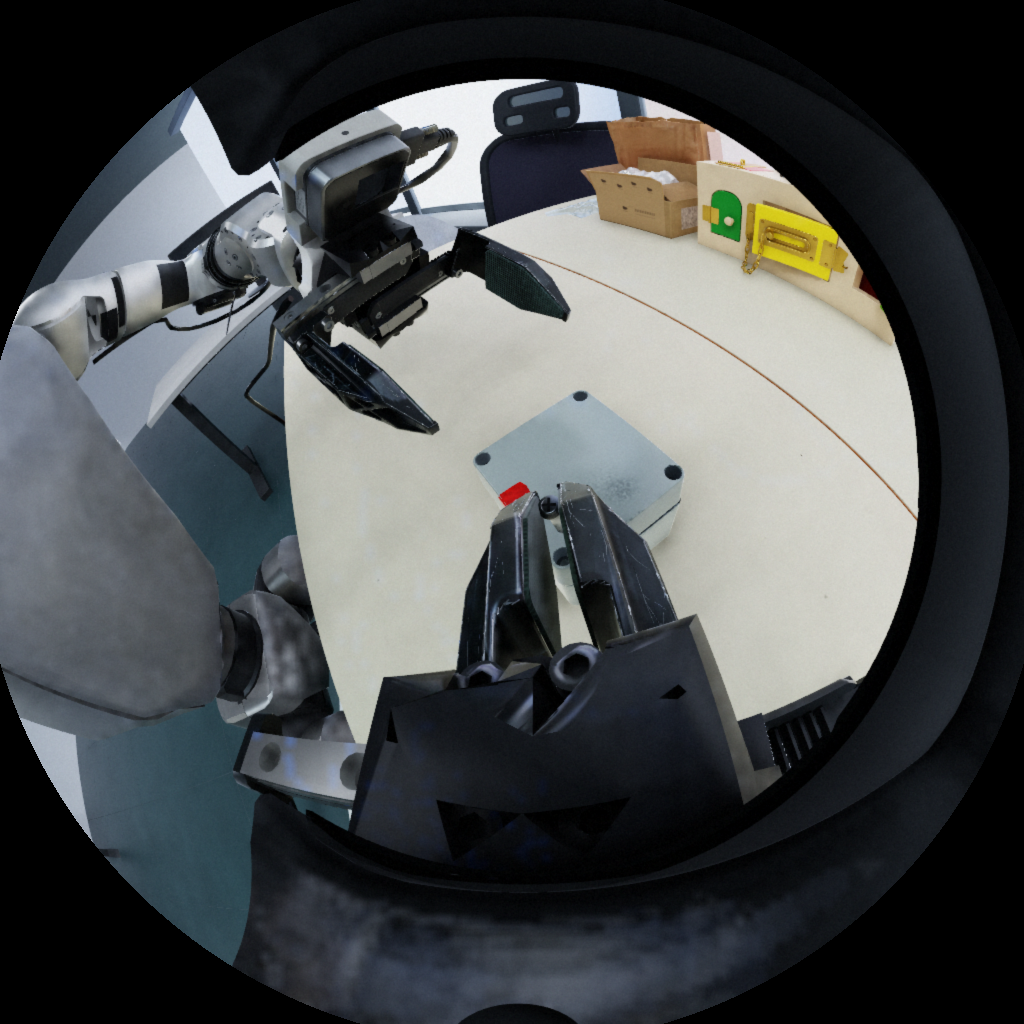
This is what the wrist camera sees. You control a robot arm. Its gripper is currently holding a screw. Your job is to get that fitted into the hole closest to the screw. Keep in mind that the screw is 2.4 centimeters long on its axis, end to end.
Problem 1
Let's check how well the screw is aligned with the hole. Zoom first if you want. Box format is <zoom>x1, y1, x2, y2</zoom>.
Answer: <zoom>470, 420, 630, 580</zoom>
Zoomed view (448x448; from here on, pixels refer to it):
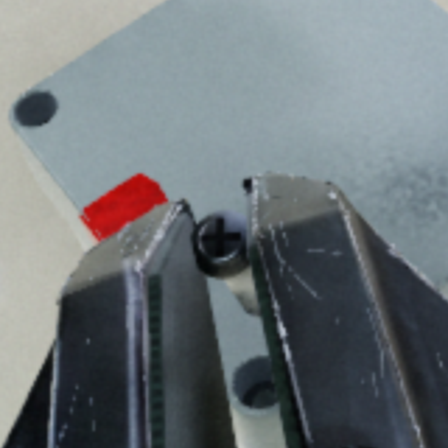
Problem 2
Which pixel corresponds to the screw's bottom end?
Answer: (260, 303)
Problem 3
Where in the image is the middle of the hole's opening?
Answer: (260, 381)
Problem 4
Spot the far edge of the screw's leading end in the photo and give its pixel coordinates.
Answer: (255, 287)
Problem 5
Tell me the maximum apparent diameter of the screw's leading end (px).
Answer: 35
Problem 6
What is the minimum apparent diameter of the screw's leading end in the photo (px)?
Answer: 32
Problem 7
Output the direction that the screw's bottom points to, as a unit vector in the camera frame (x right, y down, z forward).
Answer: [0.30, 0.32, 0.90]
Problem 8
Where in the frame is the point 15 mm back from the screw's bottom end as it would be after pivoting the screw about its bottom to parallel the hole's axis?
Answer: (244, 241)
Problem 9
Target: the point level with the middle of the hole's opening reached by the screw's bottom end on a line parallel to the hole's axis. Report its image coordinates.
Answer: (281, 382)
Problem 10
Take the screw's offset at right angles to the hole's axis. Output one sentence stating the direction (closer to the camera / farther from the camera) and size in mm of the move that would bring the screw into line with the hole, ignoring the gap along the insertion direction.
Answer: Move it 1.1 mm farther from the camera.
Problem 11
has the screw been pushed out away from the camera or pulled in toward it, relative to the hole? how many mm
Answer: pulled in toward the camera, 1.1 mm
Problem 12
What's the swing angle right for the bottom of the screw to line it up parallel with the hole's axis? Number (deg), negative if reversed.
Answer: -6
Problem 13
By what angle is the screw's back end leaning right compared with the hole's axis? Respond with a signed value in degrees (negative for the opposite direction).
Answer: -6
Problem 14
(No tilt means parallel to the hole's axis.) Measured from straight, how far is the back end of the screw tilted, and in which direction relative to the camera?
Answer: 9°, toward the camera
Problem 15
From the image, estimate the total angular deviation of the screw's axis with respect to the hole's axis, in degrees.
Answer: 11
